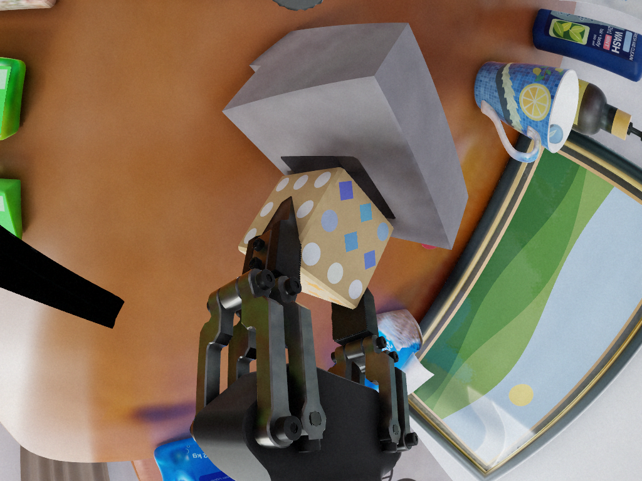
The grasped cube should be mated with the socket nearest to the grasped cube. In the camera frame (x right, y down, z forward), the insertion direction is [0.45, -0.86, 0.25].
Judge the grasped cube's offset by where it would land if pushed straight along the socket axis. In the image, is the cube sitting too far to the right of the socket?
Yes

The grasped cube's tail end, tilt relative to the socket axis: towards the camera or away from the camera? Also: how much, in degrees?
Towards, 3°

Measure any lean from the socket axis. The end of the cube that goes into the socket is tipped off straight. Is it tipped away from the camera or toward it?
away

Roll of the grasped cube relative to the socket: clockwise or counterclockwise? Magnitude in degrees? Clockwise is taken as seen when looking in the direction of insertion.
Counterclockwise, 10°

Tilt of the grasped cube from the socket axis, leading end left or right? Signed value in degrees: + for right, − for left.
1

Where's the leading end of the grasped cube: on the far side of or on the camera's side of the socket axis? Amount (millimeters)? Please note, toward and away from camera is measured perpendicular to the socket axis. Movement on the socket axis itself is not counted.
Far side, 9 mm

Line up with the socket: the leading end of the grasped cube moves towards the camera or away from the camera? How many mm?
Towards, 9 mm

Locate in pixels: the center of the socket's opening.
(338, 187)

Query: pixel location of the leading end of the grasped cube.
(337, 199)

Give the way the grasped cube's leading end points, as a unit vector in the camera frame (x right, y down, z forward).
[0.45, -0.84, 0.30]

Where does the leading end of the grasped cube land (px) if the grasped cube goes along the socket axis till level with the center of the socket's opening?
(340, 195)
